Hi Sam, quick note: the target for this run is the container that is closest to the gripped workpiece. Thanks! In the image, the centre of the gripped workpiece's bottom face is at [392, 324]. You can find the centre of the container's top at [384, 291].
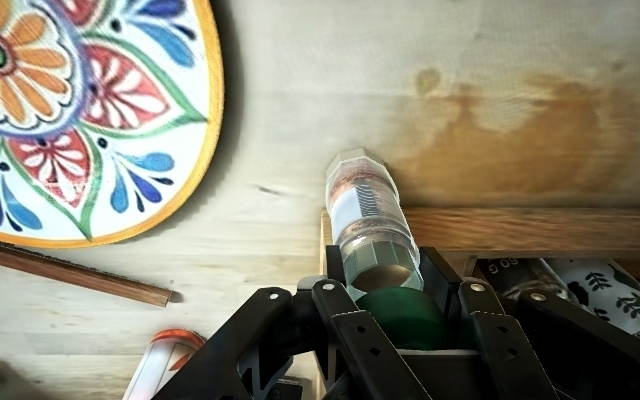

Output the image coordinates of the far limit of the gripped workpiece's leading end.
[400, 356]
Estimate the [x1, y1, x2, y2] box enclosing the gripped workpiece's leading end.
[343, 285, 442, 357]
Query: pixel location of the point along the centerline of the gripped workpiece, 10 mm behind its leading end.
[397, 344]
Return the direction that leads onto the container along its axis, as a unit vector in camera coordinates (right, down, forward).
[-0.03, -0.52, 0.86]
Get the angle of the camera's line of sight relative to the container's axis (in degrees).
48 deg
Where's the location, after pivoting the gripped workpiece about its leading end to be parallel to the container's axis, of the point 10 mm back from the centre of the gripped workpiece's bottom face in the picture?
[397, 346]
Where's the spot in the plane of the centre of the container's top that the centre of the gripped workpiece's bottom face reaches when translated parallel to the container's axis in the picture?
[385, 296]
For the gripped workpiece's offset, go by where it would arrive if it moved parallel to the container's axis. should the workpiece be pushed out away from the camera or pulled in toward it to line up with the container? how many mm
pulled in toward the camera, 3 mm
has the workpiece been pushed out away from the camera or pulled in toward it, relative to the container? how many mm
pushed out away from the camera, 3 mm
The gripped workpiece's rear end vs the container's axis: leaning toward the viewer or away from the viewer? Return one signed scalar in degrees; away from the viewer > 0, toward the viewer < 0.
-5
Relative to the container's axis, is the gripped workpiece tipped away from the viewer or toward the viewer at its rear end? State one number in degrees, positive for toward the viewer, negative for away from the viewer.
5
